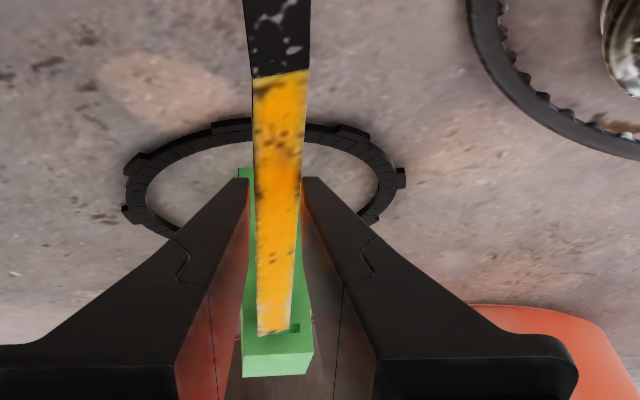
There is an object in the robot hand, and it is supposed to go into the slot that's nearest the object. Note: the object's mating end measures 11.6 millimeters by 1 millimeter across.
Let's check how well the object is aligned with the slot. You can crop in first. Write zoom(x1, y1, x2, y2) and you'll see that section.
zoom(220, 280, 320, 380)
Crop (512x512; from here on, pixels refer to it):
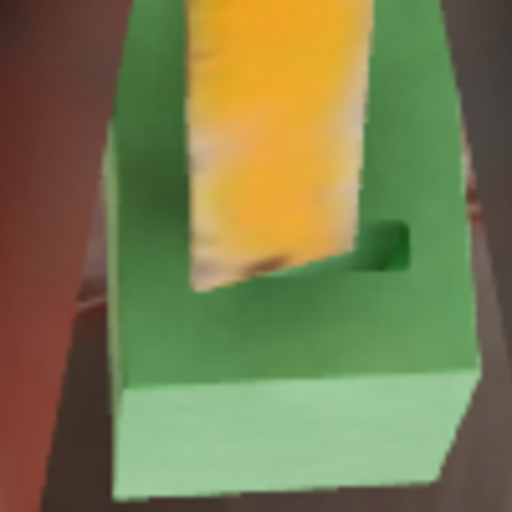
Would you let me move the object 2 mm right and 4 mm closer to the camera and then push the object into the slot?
No. That move goes the wrong way. Swing the object's rear end 4 degrees right and 4 degrees closer to the camera, pivoting on its leading end. Twist it 12 degrees clockwise, as seen from its rear end. Shift the object 2 mm right and 4 mm farther from the camera. Then push it straight in.
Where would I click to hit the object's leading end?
(273, 266)
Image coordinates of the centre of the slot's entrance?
(311, 249)
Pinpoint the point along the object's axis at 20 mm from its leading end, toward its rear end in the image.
(274, 155)
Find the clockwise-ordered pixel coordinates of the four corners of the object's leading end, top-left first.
(191, 280), (350, 238), (354, 251), (194, 294)
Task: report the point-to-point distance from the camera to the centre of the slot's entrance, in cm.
25.5 cm
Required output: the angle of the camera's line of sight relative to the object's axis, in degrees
20
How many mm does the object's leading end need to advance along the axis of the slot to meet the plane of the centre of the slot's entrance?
6 mm
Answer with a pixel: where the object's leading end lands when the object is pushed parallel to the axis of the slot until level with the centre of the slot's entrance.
(268, 290)
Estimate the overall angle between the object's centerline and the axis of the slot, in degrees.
5
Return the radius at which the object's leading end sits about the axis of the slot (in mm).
4
